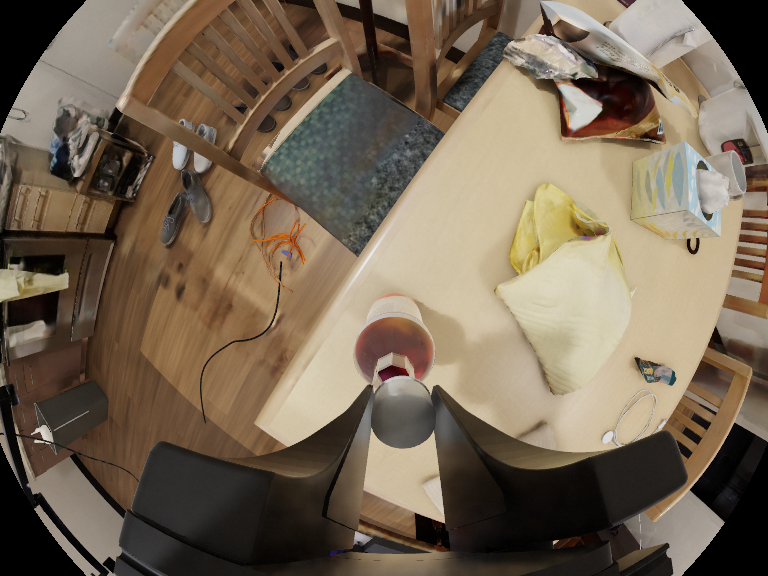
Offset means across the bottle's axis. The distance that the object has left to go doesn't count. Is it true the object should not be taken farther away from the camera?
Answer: Yes

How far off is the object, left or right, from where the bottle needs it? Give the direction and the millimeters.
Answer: 5.0 mm right

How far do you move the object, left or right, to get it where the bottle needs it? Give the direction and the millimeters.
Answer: 5.0 mm left

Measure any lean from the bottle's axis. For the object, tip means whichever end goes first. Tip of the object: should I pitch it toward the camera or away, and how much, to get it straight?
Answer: Toward, 4°
